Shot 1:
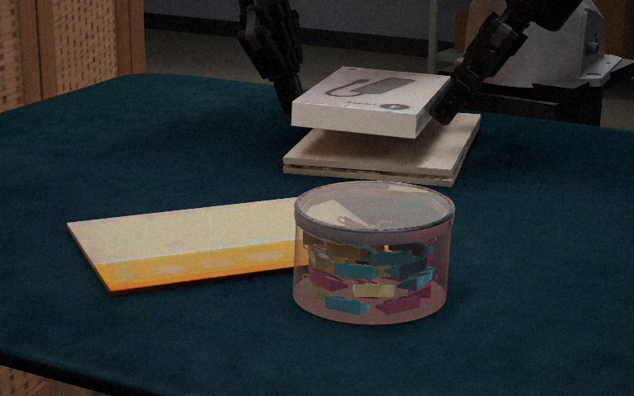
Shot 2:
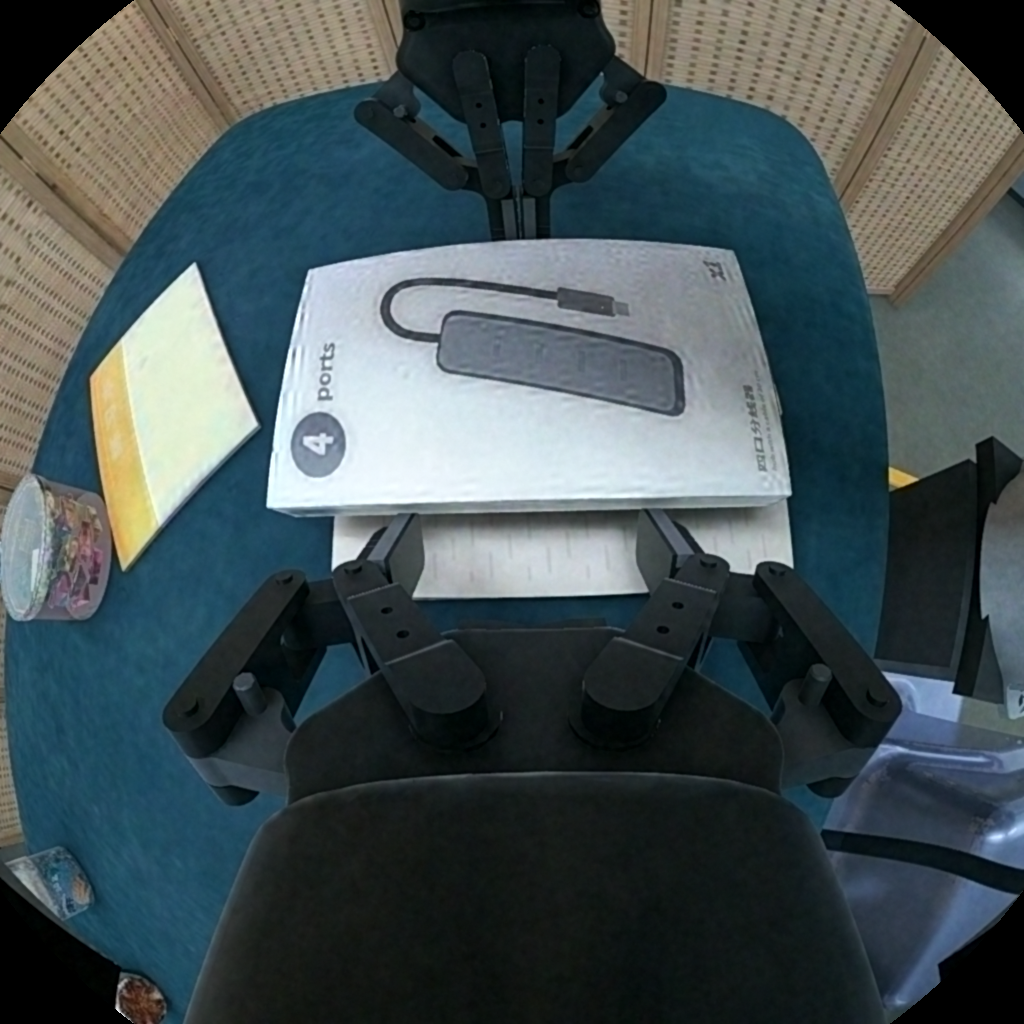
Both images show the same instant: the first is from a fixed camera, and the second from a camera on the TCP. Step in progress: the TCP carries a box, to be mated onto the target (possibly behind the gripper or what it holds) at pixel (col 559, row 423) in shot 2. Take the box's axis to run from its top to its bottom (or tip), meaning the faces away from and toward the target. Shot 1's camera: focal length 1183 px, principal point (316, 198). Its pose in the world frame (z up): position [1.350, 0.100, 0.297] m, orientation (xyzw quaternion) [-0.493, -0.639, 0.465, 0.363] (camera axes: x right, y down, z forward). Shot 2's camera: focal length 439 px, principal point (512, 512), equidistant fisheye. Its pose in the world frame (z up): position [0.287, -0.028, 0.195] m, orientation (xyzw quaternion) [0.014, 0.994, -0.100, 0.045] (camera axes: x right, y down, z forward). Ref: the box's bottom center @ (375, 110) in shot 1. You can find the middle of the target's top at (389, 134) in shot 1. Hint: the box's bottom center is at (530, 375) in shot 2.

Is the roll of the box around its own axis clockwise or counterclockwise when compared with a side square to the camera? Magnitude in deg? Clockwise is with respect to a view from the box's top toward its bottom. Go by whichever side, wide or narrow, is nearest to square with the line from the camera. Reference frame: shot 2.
1.2 degrees clockwise
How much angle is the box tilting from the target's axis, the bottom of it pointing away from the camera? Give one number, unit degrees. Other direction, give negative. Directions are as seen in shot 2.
2.0
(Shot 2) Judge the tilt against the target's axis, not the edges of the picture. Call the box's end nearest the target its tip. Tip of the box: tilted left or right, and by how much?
Left by 1.6°
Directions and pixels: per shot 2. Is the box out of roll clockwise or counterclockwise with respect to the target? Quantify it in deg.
0.5 degrees clockwise
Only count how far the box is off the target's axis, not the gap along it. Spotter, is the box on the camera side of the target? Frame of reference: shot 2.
No
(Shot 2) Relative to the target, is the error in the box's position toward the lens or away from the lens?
Away from the lens
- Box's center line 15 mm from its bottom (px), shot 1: (376, 94)
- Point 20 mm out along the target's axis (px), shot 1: (389, 113)
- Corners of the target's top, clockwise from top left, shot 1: (282, 157), (338, 104), (482, 113), (451, 170)
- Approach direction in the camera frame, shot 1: [-0.01, 0.95, 0.30]
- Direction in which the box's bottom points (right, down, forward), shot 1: [-0.05, 0.96, 0.29]
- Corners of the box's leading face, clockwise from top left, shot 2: (327, 294), (728, 280), (774, 506), (295, 517)
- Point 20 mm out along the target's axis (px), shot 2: (560, 404)
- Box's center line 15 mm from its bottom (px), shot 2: (529, 356)
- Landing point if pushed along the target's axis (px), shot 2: (533, 401)
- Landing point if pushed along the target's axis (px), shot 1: (375, 136)
